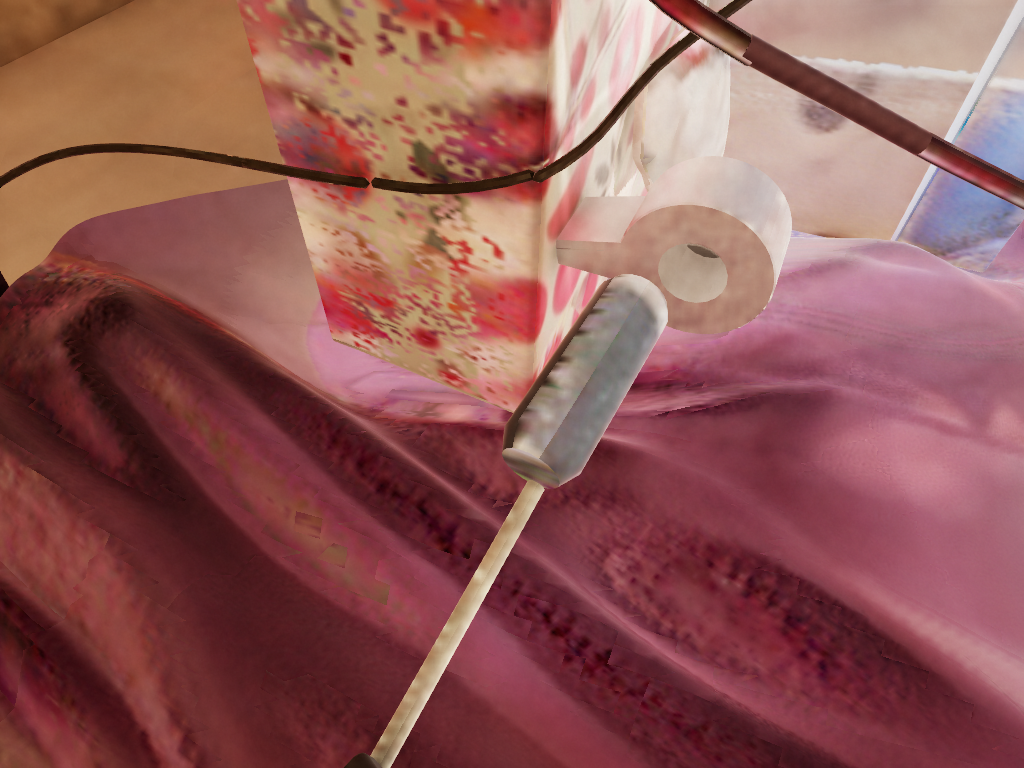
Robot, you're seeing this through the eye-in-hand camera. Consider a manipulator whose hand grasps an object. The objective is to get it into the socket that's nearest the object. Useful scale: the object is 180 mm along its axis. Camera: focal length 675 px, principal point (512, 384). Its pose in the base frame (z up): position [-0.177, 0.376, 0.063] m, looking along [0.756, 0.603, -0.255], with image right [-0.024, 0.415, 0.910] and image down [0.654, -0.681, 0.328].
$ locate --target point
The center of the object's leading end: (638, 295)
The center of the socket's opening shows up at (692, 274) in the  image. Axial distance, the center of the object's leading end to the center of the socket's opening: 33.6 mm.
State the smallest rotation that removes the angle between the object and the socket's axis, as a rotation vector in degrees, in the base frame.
[-5, 0, -8]
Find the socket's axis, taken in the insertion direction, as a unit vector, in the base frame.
[0.00, 1.00, 0.00]
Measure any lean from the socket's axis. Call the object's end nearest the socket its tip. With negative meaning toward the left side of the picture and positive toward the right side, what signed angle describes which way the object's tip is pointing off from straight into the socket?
+4°
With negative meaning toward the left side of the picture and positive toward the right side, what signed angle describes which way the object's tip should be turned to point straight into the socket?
-4°
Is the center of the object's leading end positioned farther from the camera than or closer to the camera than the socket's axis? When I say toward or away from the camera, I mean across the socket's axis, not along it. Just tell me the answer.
Closer
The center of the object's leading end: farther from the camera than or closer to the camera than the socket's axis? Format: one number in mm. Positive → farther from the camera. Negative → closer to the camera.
-12
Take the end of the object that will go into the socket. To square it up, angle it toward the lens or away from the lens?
Away from the lens
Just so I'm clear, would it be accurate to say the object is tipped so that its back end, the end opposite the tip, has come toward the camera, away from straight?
No
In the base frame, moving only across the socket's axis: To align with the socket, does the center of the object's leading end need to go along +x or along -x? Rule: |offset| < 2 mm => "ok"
+x
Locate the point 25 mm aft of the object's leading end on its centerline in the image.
(600, 358)
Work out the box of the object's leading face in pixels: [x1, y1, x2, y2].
[609, 271, 668, 319]
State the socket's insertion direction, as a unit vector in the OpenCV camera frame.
[0.41, -0.68, 0.60]
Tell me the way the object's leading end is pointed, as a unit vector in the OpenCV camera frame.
[0.49, -0.74, 0.46]
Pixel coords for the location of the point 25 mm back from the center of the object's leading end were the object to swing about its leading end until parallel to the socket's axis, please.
(610, 353)
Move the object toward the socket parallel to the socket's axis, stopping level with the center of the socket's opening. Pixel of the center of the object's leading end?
(670, 231)
